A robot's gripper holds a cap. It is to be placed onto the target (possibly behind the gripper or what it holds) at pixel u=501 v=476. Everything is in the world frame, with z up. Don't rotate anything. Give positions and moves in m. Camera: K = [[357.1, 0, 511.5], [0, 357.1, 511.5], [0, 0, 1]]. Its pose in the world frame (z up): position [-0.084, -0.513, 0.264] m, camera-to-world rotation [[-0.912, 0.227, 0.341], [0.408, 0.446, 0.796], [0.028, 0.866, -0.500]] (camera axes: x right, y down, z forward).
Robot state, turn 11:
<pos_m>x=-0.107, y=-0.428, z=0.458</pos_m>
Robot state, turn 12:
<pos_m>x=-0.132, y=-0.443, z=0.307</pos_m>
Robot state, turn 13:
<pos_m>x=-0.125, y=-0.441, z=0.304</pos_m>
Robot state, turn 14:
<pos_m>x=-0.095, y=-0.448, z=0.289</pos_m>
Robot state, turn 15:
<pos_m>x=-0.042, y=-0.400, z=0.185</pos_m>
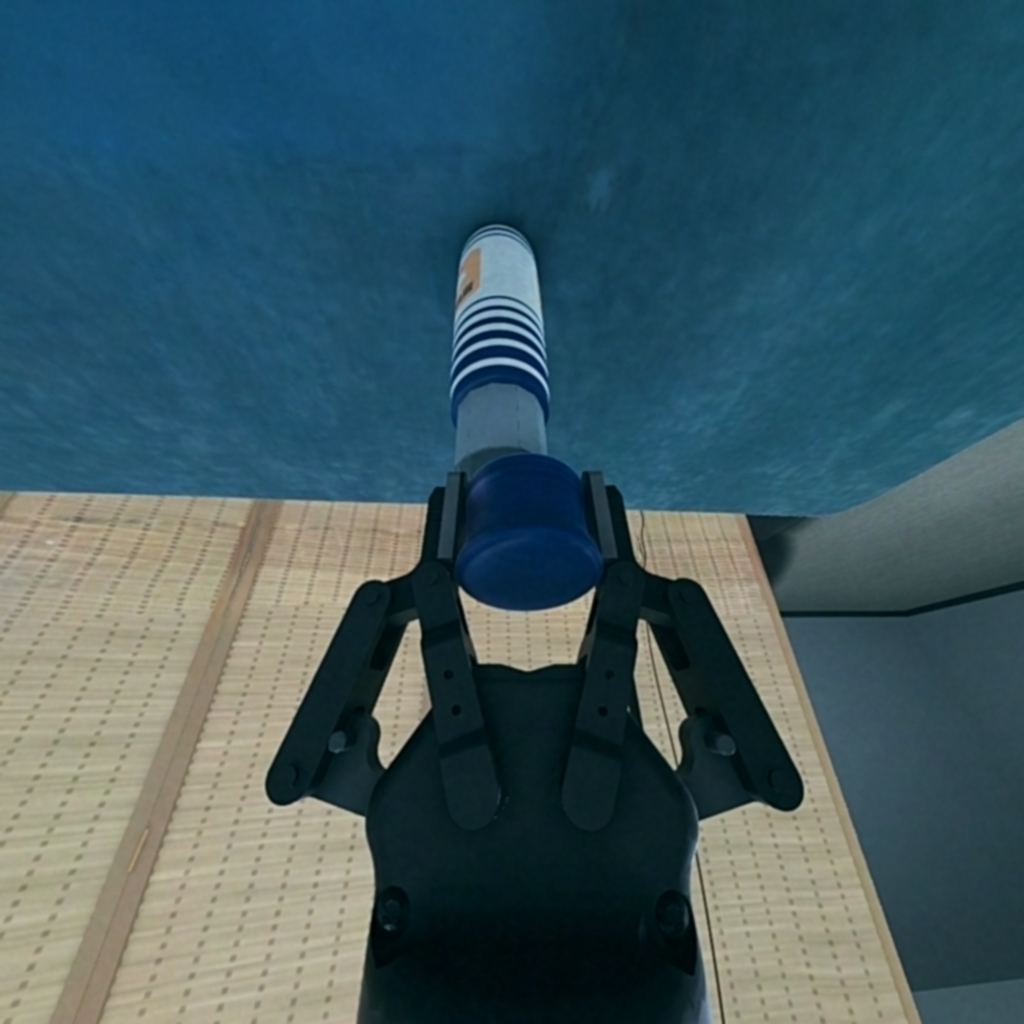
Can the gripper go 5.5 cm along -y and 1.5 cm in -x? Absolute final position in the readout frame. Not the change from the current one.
x=-0.057, y=-0.455, z=0.185
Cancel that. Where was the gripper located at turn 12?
x=-0.132, y=-0.443, z=0.307
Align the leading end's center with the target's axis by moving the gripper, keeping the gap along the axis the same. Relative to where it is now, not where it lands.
x=0.010, y=-0.001, z=0.000
